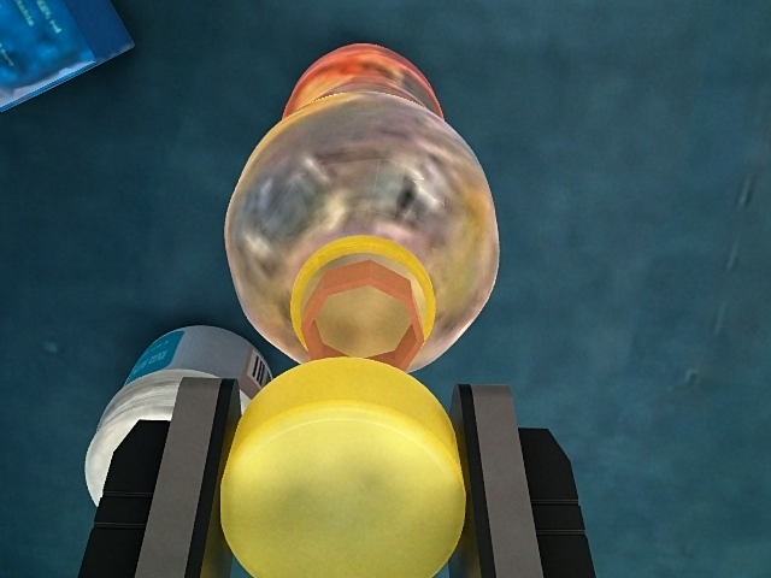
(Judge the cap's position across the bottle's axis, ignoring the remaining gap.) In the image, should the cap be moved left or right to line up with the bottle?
Right
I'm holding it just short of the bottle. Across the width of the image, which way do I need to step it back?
To the right.
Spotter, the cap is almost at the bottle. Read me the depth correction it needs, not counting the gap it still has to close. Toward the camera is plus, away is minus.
-8.0 mm
